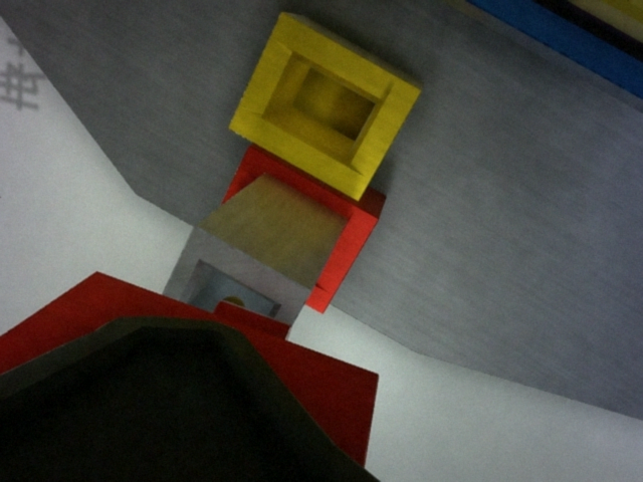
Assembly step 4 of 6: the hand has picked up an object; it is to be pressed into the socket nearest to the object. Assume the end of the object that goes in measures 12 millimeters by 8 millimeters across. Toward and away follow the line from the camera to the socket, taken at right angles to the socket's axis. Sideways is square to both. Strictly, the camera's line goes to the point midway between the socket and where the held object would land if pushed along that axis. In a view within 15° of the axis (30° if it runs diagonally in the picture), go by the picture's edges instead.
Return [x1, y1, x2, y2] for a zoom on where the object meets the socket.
[90, 182, 390, 482]
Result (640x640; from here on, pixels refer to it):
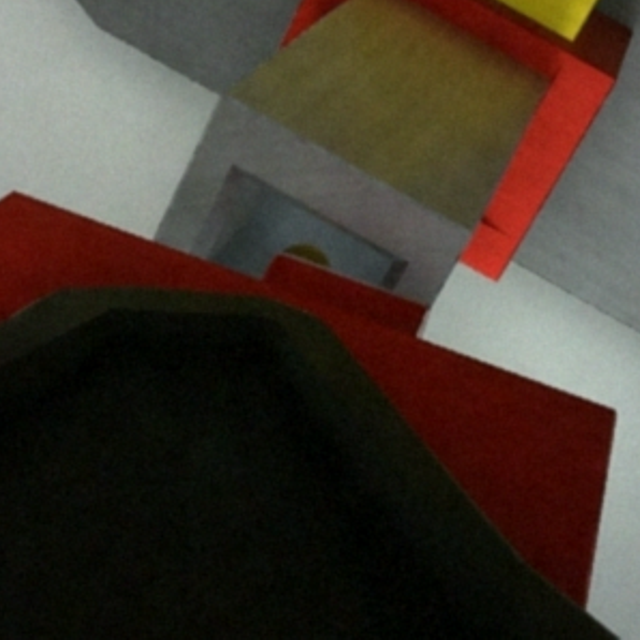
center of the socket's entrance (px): (290, 271)
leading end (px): (353, 300)
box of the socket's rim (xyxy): [185, 172, 399, 366]
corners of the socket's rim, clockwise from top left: (236, 172), (399, 265), (342, 366), (185, 277)
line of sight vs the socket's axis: 31°
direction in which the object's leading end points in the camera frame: [0.17, -0.30, 0.94]

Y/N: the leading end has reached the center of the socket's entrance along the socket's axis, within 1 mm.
yes
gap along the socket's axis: 0.6 mm
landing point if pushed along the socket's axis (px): (355, 297)

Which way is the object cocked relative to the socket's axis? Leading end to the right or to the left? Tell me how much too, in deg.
0°

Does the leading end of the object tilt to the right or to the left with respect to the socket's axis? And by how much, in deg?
0°

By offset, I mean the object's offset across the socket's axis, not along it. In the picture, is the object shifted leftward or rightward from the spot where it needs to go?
It's shifted rightward.

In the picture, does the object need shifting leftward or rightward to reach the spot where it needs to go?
It needs shifting leftward.

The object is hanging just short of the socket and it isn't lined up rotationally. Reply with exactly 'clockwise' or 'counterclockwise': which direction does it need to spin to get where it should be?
clockwise

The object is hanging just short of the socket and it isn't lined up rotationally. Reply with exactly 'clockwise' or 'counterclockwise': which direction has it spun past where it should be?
counterclockwise

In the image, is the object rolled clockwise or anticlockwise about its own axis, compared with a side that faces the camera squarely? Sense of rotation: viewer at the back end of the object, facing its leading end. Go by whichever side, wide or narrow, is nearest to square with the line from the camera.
anticlockwise

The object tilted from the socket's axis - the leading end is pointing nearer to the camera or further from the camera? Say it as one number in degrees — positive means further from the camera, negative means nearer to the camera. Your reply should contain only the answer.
1
